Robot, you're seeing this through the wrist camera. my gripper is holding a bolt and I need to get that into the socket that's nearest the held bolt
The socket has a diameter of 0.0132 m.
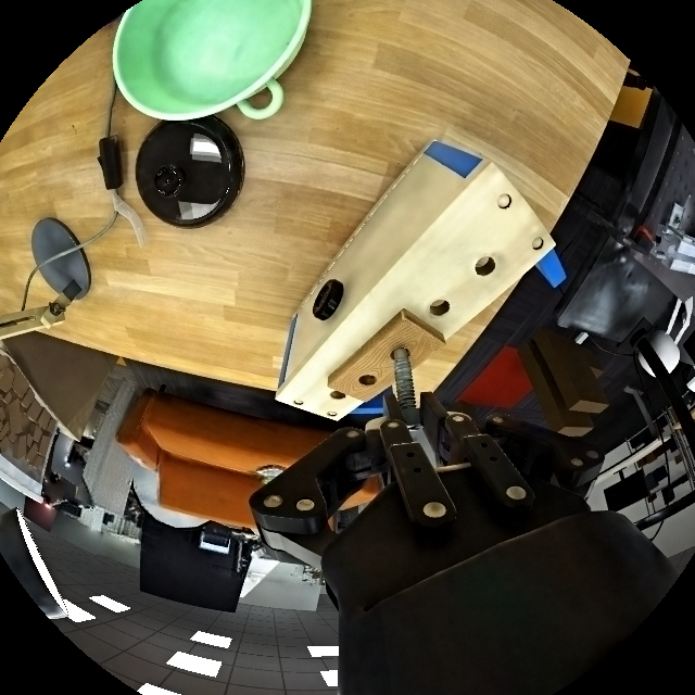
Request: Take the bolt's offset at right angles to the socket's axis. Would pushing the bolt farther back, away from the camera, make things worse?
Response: No
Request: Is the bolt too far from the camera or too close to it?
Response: Too close to the camera, by 6.7 mm.
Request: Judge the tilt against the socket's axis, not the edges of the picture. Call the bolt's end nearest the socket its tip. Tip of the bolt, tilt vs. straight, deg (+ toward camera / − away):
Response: 13°
